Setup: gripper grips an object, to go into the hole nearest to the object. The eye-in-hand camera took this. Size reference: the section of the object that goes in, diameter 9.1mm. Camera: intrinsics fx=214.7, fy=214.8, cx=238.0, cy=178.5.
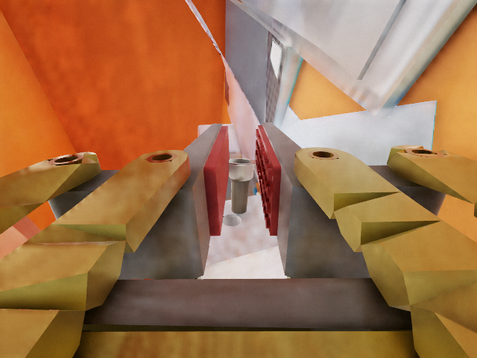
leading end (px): [238, 211]
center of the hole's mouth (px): [231, 220]
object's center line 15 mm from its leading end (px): [240, 184]
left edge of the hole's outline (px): [221, 219]
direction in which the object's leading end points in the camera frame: [-0.05, 0.96, 0.29]
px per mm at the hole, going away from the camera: 1.2
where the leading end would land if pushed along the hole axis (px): [238, 214]

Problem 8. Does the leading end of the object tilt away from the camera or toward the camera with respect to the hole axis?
toward

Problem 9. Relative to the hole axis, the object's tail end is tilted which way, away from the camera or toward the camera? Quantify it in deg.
away, 9 degrees

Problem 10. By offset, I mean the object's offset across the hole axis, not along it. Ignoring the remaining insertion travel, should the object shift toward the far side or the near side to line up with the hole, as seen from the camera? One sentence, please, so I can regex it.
It should shift toward the near side.

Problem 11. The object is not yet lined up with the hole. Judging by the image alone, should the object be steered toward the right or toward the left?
Toward the left

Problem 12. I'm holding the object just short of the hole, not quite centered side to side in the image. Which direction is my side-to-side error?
Rightward.

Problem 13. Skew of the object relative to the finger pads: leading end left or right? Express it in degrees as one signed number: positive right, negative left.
-4

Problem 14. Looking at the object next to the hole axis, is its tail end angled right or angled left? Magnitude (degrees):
right, 1 degree

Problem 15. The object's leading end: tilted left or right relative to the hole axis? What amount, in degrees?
left, 1 degree
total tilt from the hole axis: 10 degrees
